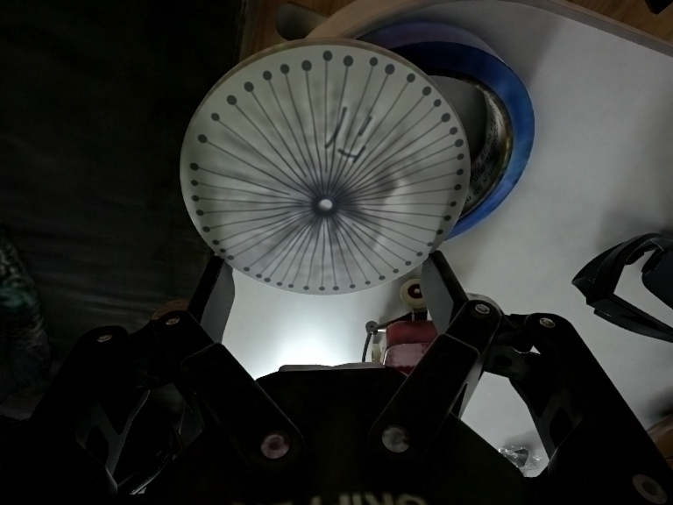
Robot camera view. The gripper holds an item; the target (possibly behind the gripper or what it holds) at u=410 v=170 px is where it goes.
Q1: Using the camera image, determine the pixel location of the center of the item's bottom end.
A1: (327, 191)
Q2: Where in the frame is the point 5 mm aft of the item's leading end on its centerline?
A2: (327, 198)
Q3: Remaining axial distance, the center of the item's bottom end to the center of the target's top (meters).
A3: 0.013 m
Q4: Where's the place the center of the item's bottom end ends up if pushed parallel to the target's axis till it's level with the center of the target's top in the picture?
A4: (326, 171)
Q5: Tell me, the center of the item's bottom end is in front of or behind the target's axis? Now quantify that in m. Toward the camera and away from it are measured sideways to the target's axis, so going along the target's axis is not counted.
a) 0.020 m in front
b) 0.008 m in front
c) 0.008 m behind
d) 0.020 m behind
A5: b
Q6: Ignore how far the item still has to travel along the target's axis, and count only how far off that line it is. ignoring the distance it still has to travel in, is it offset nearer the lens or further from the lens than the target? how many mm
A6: nearer the lens, 8 mm
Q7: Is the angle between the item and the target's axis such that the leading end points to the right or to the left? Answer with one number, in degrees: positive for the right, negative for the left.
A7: -1.4
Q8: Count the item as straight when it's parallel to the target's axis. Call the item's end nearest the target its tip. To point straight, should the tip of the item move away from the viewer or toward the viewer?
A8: toward
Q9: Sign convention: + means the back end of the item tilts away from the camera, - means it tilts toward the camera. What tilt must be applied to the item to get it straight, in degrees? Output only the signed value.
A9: +4.5
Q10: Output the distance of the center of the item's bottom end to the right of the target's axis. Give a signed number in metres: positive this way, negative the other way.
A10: -0.034
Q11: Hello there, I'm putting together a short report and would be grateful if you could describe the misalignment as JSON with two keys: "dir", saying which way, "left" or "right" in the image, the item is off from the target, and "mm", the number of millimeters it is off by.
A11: {"dir": "left", "mm": 34}
